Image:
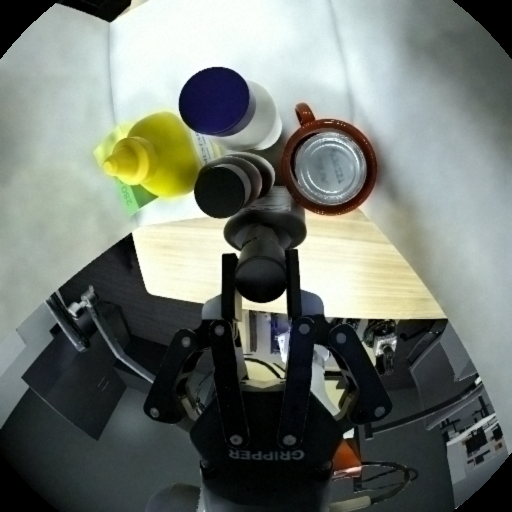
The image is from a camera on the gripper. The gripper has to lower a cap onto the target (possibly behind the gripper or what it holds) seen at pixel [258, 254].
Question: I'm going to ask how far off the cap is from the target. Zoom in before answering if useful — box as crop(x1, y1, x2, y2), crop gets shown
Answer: crop(230, 200, 330, 300)
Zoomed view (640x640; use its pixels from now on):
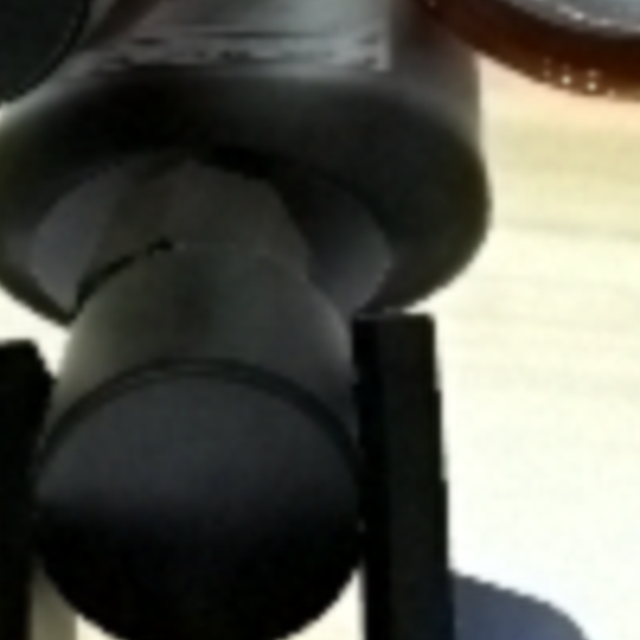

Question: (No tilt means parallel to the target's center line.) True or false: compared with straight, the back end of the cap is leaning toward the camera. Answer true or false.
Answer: true

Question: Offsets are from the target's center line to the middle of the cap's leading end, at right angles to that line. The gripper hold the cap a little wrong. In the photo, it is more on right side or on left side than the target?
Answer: Right side

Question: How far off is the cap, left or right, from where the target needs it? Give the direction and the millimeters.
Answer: 3.8 mm right
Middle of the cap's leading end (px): [207, 386]
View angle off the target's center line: 28°
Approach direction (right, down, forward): [0.15, -0.46, 0.87]
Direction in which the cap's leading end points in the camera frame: [0.06, -0.40, 0.91]
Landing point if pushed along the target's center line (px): [215, 355]
